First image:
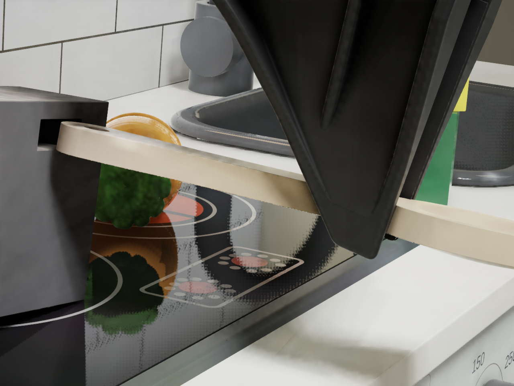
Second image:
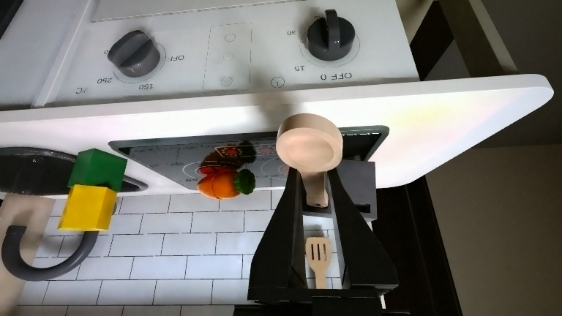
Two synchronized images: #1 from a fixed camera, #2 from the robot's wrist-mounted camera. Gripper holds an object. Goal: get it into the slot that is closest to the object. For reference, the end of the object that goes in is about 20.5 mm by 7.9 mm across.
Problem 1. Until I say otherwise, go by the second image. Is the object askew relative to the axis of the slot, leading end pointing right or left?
Right
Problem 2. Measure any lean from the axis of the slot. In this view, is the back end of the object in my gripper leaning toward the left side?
Yes
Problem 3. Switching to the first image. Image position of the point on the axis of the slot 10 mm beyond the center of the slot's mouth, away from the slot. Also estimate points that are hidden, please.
x=89, y=140
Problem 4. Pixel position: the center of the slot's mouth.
x=59, y=134
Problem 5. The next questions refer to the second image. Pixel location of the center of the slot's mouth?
x=317, y=203
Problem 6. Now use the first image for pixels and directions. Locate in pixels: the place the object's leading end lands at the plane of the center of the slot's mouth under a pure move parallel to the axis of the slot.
x=59, y=134
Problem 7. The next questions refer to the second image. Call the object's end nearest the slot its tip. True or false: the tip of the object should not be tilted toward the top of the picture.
False
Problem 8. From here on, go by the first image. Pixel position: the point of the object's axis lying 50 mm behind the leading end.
x=221, y=173
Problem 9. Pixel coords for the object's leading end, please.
x=62, y=134
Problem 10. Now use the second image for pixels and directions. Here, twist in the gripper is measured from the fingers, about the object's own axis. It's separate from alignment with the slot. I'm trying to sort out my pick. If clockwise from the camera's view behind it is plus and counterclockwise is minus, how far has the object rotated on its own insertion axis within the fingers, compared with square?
9°
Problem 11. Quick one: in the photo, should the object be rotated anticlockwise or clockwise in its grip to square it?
It should be rotated anticlockwise in its grip.
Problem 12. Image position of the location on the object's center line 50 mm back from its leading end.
x=316, y=188
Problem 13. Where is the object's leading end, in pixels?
x=317, y=203
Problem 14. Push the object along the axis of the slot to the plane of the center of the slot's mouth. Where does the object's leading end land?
x=317, y=203
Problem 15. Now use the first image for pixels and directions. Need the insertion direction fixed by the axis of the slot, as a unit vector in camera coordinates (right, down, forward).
[-0.89, -0.17, 0.42]
